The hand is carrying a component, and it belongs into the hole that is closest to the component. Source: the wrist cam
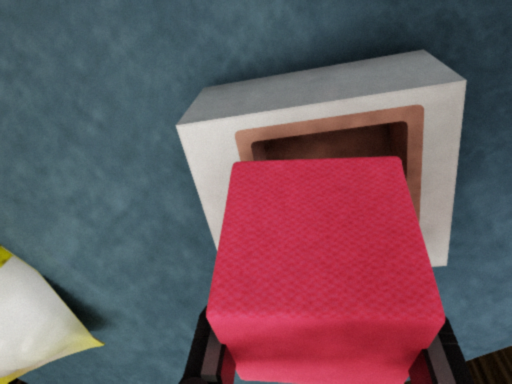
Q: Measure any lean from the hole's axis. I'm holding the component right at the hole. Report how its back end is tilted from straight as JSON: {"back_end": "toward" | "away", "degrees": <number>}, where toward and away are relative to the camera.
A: {"back_end": "away", "degrees": 15.6}
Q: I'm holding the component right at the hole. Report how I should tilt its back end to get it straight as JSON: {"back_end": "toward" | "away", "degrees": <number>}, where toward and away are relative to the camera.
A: {"back_end": "toward", "degrees": 15.6}
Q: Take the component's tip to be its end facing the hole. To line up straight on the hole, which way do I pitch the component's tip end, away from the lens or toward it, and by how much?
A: Away from the lens, 15.6°
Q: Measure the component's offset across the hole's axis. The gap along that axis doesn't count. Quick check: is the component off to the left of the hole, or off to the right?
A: It's off to the left.
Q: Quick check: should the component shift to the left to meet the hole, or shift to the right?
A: It should shift to the right.
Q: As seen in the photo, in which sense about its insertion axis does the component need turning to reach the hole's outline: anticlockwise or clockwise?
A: anticlockwise
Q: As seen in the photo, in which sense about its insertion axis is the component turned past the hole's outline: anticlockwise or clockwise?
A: clockwise
